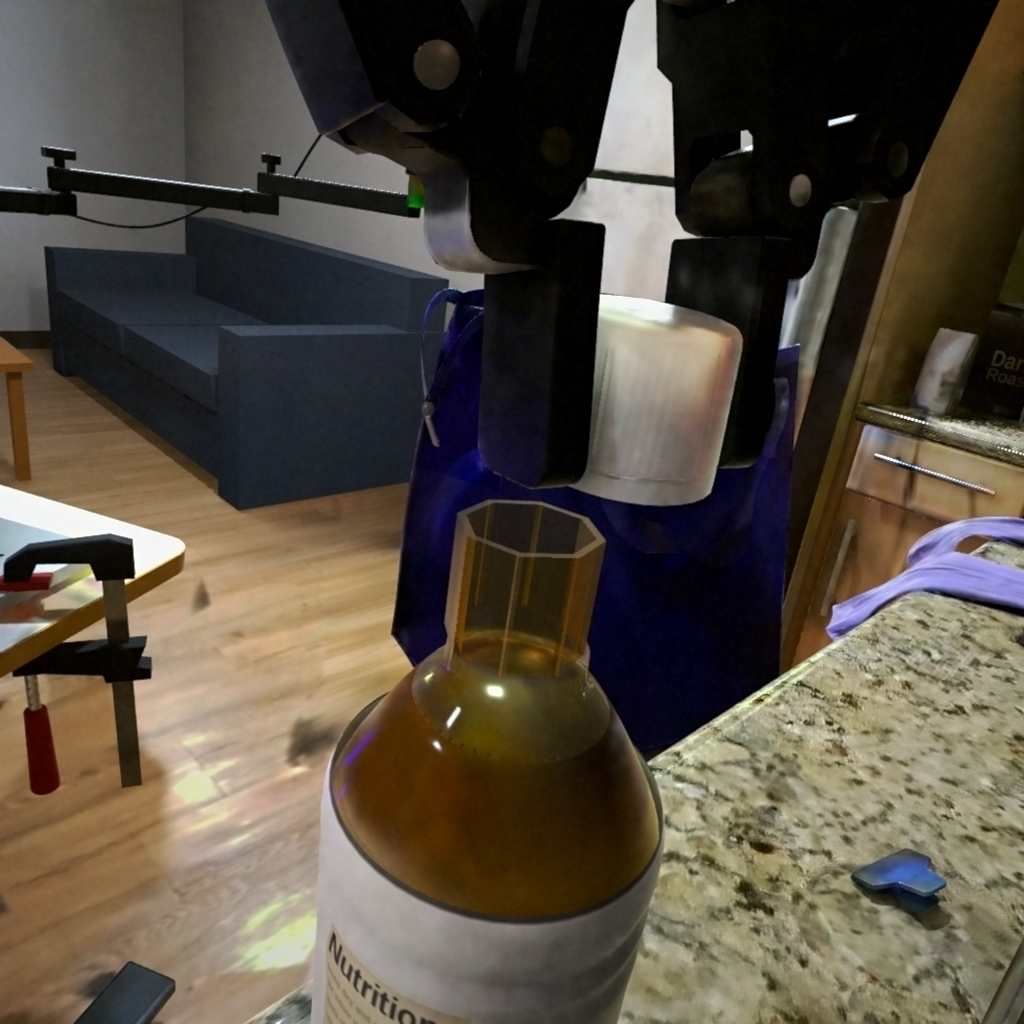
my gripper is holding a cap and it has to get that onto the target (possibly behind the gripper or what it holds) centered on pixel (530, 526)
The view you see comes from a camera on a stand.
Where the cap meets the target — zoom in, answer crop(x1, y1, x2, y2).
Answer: crop(380, 190, 910, 720)
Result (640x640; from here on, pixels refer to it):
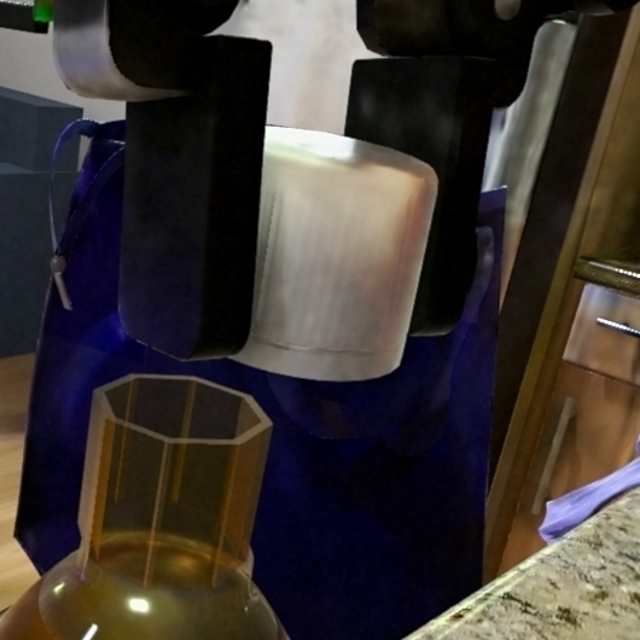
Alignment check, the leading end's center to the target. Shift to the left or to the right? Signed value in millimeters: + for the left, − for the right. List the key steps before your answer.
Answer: Leading end at (290, 333), target at (182, 406)
Gap along the axis ≈ 11.9 mm
Pushed straight on, it lands at (275, 412)
Its miss has a component of 92.6 px to the right
Scale that way ≈ 7.16 px/mm
Offset = 92.6 / 7.16 = 12.9 mm
Final answer: 12.9
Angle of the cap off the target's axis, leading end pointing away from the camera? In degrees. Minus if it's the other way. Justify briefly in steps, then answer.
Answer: If it were straight, the cap would be seen about 73° from end-on
It's seen about 70° from end-on
Its back end leans 73 - 70 = 3° nearer to the camera, so its leading end points further from the camera
Final answer: 3
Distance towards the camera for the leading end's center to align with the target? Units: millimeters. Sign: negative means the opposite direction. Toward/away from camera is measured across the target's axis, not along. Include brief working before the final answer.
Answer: Leading end at (290, 333), target at (182, 406)
Gap along the axis ≈ 11.9 mm
Pushed straight on, it lands at (275, 412)
Its miss has a component of 9.9 px further from the camera
Scale that way ≈ 2.66 px/mm
Offset = 9.9 / 2.66 = 3.7 mm
Final answer: 3.7
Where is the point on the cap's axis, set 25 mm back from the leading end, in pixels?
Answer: (328, 150)
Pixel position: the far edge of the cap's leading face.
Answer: (291, 299)
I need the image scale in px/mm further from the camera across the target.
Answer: 2.7
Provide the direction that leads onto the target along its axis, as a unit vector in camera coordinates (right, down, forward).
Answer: [-0.13, 0.92, 0.36]
